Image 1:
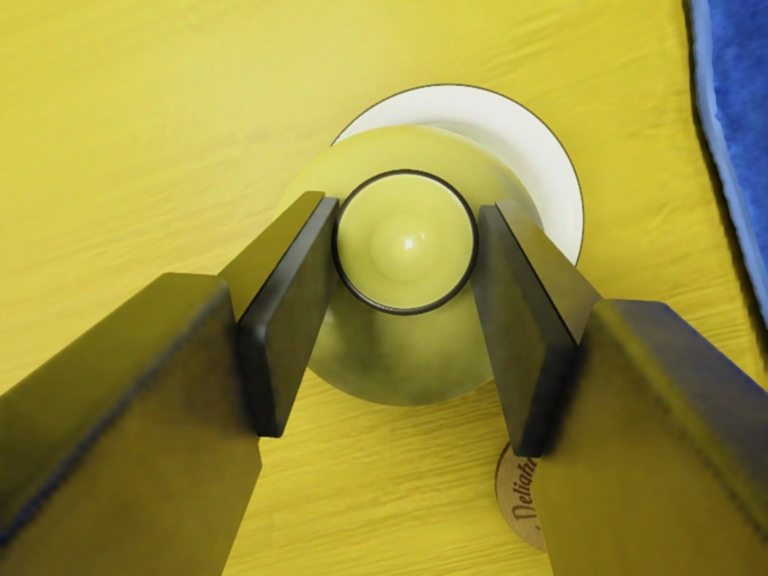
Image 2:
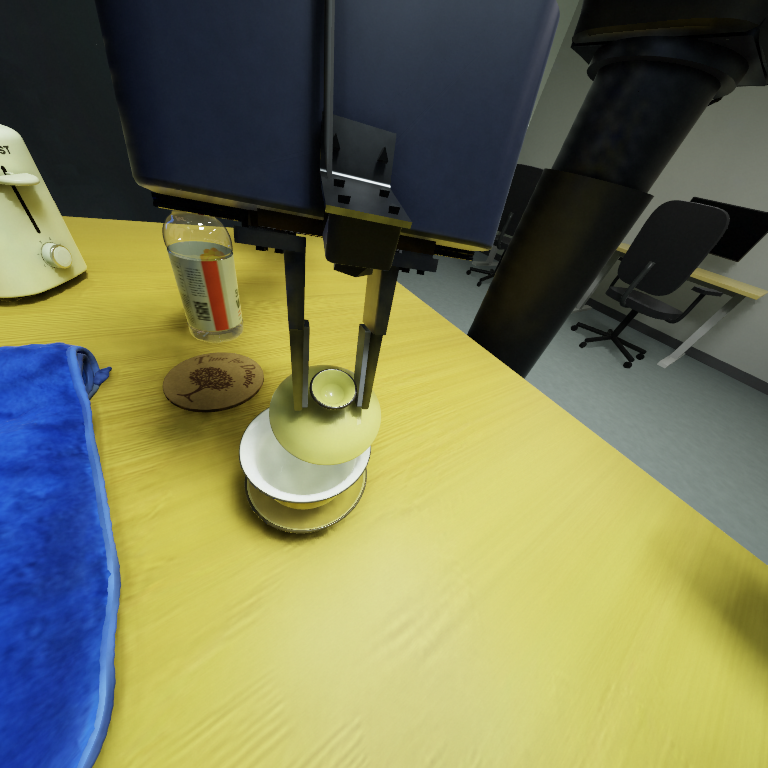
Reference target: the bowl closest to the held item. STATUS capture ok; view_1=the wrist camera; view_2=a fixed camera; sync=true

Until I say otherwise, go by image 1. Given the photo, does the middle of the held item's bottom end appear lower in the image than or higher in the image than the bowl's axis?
lower
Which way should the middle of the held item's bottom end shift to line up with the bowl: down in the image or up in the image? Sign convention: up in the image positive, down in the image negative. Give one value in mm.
5.2
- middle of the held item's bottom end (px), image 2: (328, 410)
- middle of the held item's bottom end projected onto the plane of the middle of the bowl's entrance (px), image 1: (404, 250)
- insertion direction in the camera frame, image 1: [0.05, -0.22, 0.97]
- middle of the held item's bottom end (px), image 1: (404, 262)
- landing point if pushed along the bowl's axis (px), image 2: (325, 433)
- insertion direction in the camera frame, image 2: [-0.20, 0.74, 0.64]
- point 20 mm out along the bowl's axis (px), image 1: (449, 241)
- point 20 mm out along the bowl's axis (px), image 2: (309, 423)
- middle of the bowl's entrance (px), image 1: (442, 235)
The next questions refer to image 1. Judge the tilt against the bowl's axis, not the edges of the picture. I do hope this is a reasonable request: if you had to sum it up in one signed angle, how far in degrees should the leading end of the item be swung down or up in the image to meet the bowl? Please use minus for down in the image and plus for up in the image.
+17°
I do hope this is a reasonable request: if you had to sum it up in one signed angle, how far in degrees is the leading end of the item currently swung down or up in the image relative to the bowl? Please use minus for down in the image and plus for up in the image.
-17°
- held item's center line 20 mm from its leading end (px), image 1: (404, 251)
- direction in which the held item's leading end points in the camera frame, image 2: [-0.28, 0.52, 0.81]
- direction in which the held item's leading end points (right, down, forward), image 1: [0.05, 0.07, 1.00]
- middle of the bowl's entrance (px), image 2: (309, 441)
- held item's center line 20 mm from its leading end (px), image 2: (331, 397)
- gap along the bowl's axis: 25.4 mm
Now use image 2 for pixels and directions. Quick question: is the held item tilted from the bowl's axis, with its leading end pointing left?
yes
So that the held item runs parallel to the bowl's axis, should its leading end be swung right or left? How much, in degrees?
3° right
